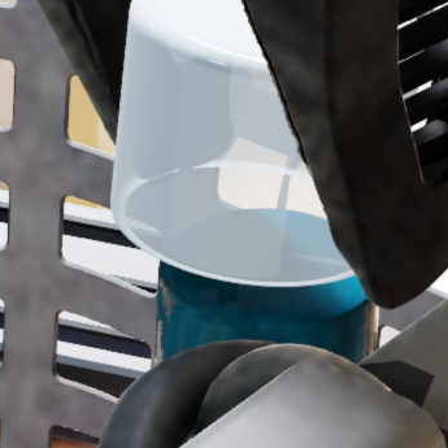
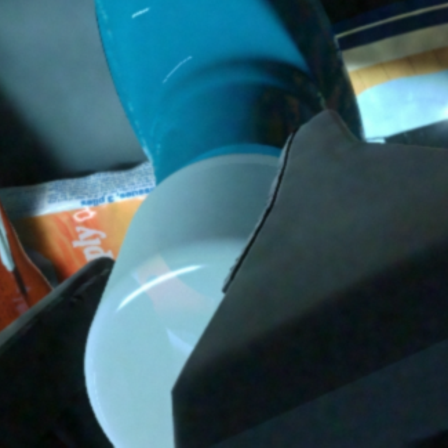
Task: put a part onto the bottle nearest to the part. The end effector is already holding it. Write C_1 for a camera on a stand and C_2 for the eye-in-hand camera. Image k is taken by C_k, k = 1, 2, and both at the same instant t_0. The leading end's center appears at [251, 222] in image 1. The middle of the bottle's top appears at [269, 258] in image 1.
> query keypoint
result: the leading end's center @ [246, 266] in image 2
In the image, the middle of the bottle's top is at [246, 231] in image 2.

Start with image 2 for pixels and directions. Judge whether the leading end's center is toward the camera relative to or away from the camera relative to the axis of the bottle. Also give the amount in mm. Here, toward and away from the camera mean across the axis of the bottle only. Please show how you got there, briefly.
Image 2: leading end at [246, 266], bottle at [246, 231]
Image 1: leading end at [251, 222], bottle at [269, 258]
Let g be the gap along the axis, d the offset away from image 2's camera, and s the offset to the right in image 2
s ≈ -0.3 mm
In image 2 it looks 4.6 mm out along the axis: 0.54 g + 0.84 d = 4.6
In image 1 it looks 4.1 mm out along the axis: 0.85 g - 0.14 d - 0.51 s = 4.1
Solving: g = 5.0 mm, d = 2.3 mm
Final answer: Away, 2.3 mm
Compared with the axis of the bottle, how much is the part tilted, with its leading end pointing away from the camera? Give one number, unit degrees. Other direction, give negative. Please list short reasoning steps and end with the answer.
If it were straight, the part would be seen about 35° from end-on
It's seen about 29° from end-on
Its rear end leans 35 - 29 = 6° toward the camera, so its leading end points away from the camera
Final answer: 6
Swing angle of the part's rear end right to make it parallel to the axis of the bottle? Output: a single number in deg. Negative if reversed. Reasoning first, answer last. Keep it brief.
Leading end at [246, 266]
10 mm back along its center line: [243, 306]
If it were straight, that would be at [249, 313]
The difference has a component of 5.2 px left
At about 8.18 px/mm, that's 5.2 / 8.18 = 0.6 mm
Its rear end leans asin(0.6 / 10) = 3° that way, so its leading end points right
Final answer: 3
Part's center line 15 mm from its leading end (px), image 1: [267, 105]
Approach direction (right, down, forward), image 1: [-0.05, 0.86, 0.52]
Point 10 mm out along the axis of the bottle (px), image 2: [249, 274]
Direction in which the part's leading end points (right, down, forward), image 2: [0.12, -0.37, 0.92]
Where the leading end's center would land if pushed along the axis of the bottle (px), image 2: [245, 245]
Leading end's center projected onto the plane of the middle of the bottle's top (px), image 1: [250, 259]
